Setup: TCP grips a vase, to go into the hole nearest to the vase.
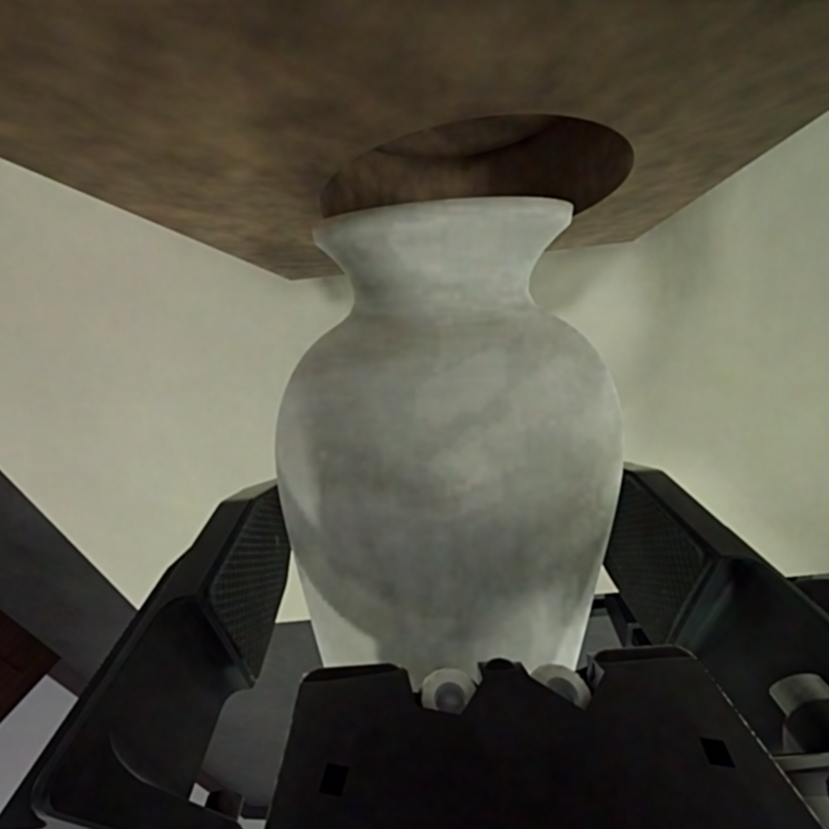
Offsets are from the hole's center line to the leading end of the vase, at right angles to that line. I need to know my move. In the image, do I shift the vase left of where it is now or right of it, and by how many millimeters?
Right of it, 5.6 mm
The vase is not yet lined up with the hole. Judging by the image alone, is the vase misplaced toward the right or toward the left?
Toward the left
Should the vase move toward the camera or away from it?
away
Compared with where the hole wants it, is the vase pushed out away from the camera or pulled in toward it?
Pulled in
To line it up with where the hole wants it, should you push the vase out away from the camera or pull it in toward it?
Push out
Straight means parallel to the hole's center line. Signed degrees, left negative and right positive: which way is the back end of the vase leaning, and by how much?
-2°
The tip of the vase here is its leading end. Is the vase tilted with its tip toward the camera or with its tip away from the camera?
It's tilted 10° with its tip toward the camera.
